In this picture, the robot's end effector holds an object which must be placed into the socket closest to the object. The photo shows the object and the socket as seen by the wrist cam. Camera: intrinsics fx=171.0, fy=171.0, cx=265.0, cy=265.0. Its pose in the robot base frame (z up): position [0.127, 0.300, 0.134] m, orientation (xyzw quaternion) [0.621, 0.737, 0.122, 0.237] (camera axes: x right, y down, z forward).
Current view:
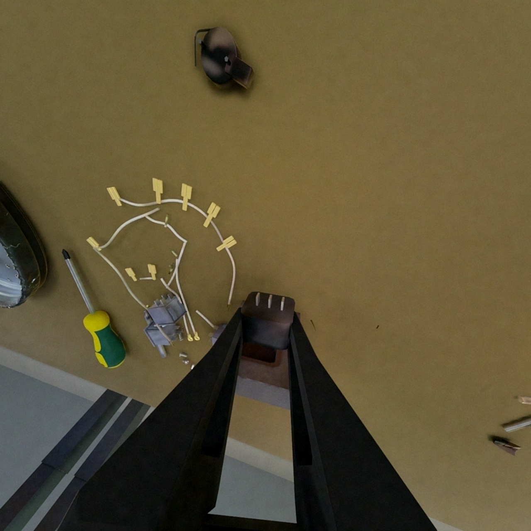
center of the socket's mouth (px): (258, 345)
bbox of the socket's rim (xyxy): [235, 328, 279, 364]
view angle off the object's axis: 39°
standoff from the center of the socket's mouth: 36.1 mm
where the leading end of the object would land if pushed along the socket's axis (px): (261, 364)
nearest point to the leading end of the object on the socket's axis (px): (263, 312)
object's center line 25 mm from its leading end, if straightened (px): (273, 300)
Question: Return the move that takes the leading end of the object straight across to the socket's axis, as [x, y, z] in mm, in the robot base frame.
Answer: [0.0, -5.7, -14.3]
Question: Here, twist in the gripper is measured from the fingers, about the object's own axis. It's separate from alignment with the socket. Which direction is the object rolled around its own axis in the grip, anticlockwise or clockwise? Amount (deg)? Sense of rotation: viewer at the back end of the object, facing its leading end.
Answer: clockwise, 11°
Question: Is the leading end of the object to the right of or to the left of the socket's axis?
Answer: right
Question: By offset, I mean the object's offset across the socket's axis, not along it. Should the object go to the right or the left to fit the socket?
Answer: It should go to the left.
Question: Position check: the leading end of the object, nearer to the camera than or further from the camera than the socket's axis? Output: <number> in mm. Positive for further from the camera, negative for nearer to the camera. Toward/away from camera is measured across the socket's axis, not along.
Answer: -14.7
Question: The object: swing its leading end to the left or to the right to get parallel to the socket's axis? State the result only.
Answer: left
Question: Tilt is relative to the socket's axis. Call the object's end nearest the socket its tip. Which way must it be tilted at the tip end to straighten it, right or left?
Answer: left
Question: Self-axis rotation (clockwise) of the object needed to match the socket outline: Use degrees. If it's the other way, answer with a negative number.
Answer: -3
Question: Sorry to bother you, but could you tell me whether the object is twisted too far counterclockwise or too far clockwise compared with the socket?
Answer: Clockwise
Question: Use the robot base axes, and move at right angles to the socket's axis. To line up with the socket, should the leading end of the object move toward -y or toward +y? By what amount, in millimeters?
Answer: -y, 5.7 mm
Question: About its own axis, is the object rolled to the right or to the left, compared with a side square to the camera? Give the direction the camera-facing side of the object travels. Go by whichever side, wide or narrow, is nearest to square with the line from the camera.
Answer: left
